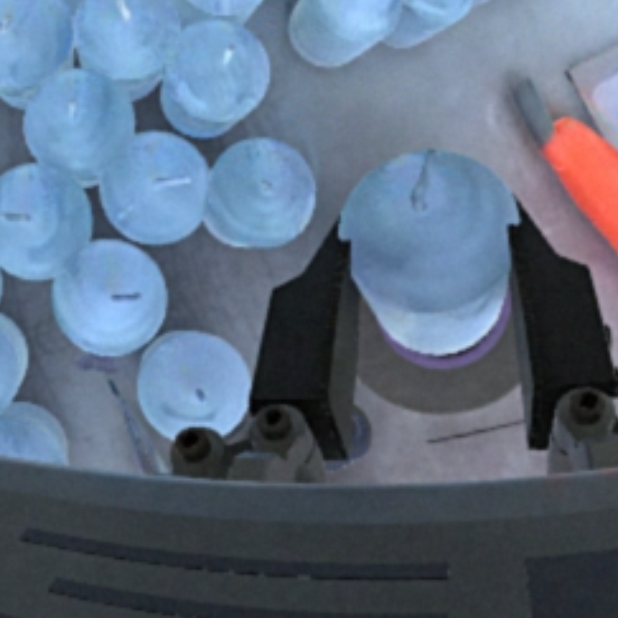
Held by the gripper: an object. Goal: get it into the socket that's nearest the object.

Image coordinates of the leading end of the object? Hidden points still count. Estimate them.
[438, 295]
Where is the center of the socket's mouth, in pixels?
[442, 300]
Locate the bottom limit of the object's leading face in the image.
[439, 356]
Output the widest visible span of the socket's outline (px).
115 px
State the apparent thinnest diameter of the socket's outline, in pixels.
112 px
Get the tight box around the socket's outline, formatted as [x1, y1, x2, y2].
[385, 244, 499, 358]
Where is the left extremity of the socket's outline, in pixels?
[385, 302]
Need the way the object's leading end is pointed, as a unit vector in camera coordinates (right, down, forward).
[0.18, 0.54, 0.83]
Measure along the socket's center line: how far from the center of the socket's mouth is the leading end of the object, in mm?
Hard to tell from nearly end-on: roughly 18 to 40 mm. A side view would help.
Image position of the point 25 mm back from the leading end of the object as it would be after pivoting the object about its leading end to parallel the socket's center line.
[433, 282]
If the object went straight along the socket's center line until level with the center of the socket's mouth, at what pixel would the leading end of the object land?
[444, 308]
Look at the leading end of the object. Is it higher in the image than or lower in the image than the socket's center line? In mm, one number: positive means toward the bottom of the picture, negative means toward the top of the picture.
2.6
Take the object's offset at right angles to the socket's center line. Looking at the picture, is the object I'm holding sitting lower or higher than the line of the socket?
lower
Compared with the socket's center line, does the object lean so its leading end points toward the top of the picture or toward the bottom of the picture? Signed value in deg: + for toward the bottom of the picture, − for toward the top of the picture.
14
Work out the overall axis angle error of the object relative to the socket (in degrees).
14°
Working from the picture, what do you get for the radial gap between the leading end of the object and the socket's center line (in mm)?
2.6 mm
